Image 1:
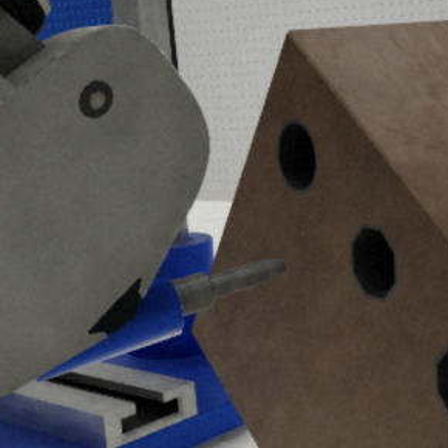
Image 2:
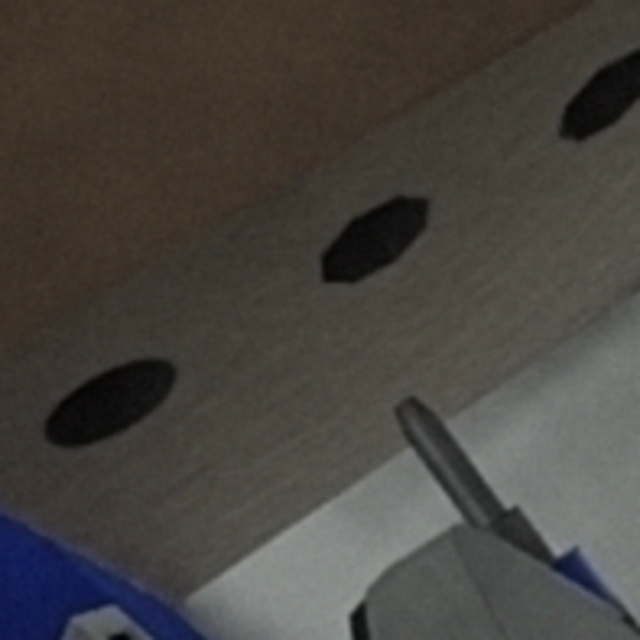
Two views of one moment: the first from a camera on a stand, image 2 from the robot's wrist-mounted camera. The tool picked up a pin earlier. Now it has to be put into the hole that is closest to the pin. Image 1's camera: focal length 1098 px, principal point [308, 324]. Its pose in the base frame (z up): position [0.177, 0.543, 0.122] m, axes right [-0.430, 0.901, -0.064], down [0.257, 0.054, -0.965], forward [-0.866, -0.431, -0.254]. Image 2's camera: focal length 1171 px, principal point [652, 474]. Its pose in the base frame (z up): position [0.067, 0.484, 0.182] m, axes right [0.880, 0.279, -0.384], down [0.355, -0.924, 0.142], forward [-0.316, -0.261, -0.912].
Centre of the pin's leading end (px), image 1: [282, 264]
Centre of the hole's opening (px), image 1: [373, 263]
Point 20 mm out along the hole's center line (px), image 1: [279, 282]
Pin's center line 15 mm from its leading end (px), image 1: [207, 289]
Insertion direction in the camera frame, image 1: [0.83, -0.19, 0.52]
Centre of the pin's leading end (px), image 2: [403, 402]
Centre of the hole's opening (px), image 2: [375, 241]
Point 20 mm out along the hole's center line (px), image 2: [493, 394]
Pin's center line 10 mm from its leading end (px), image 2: [462, 482]
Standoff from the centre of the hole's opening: 14 mm
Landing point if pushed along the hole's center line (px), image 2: [322, 294]
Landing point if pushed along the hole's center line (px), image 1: [347, 252]
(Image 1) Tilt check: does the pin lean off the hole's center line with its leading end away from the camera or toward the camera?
Toward
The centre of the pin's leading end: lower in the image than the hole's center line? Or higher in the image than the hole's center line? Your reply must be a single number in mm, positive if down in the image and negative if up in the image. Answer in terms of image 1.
-3
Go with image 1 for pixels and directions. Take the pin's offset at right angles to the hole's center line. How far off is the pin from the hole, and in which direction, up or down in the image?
3 mm up
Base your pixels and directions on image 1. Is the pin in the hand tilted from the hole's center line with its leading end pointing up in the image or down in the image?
Up
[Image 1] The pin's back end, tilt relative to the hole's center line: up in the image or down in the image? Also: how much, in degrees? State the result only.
6 deg down
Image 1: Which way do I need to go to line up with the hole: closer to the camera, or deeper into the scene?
Closer to the camera.
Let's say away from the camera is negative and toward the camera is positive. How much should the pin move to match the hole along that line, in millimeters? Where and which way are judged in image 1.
+8 mm
